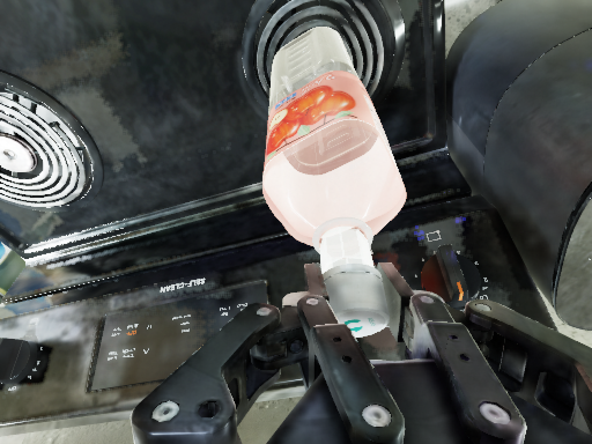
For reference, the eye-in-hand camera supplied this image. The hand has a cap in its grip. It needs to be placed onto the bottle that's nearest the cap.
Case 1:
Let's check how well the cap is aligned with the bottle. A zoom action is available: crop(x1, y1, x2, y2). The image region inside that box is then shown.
crop(300, 220, 420, 340)
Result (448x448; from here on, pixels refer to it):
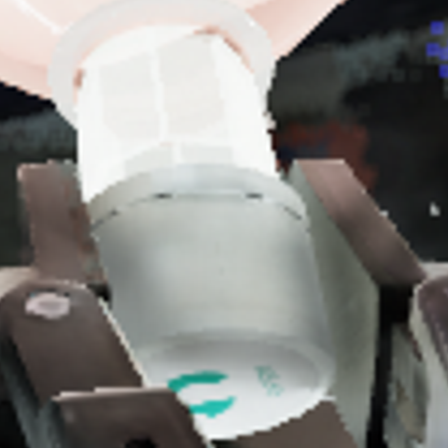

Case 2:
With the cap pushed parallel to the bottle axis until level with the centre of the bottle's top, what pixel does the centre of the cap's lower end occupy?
(183, 206)

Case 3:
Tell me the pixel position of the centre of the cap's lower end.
(186, 227)

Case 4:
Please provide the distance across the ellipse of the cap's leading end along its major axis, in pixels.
236 px

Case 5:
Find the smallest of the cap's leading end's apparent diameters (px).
125 px

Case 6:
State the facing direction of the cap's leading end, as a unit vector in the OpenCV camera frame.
[-0.03, -0.74, 0.67]

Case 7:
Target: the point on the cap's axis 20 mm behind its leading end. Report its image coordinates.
(209, 367)

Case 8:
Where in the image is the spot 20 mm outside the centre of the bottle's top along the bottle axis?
(199, 327)

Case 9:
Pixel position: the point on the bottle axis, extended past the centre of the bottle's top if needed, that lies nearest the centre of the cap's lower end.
(182, 219)

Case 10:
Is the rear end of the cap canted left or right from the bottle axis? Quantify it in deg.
0°

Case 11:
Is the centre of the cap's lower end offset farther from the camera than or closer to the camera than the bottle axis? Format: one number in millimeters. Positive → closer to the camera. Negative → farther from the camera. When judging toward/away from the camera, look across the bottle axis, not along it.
-2.1

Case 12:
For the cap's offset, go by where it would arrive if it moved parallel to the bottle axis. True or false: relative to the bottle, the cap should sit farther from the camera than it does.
False

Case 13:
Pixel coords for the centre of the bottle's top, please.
(178, 197)

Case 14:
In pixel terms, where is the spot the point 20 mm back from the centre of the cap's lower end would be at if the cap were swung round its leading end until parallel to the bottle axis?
(208, 361)

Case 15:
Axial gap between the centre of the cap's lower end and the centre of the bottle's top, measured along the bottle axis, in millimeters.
3.6 mm

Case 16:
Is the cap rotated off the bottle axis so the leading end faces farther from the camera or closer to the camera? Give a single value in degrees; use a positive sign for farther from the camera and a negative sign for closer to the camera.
-4
